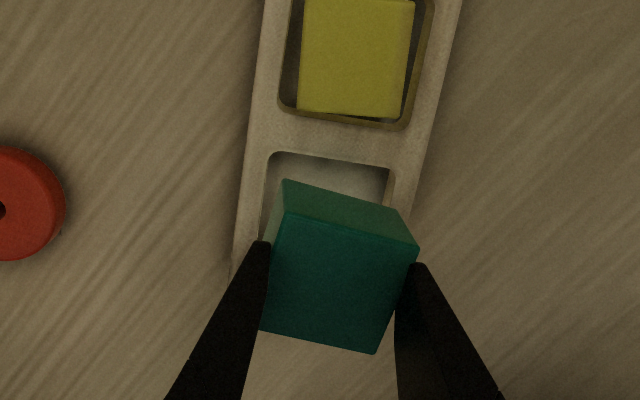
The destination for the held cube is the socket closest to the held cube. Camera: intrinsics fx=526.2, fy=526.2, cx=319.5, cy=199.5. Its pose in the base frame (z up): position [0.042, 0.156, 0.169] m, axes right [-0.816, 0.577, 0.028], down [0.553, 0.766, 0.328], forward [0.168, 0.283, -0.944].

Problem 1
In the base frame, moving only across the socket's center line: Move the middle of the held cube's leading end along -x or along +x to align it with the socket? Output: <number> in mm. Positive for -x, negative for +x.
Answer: 0
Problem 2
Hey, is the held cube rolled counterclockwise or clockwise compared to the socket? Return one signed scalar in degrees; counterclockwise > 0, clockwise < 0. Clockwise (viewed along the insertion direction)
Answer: -8
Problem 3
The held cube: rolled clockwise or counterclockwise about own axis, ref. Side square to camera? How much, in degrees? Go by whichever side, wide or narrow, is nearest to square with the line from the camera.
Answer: 30° clockwise
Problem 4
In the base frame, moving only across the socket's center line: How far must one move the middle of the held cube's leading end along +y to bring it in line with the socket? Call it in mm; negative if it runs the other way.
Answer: 0
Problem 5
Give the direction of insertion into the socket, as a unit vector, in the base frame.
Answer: [0.00, 0.00, -1.00]
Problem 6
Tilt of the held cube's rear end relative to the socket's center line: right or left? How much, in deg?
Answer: 4° right
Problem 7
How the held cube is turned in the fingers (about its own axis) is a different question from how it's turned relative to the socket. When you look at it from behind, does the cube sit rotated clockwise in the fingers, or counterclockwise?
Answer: clockwise
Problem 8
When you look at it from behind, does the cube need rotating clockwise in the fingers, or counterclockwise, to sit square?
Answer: counterclockwise
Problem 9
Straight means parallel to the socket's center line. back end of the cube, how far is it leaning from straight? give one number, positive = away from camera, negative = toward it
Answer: +2°
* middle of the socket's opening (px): [323, 219]
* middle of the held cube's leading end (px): [323, 243]
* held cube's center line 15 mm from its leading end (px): [329, 269]
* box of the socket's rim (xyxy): [251, 148, 398, 283]
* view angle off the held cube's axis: 27°
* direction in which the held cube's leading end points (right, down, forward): [-0.09, -0.36, 0.93]
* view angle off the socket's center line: 21°
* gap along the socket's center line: 19 mm
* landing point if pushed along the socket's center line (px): [321, 218]
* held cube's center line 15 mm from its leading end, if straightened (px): [325, 267]
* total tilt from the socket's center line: 4°
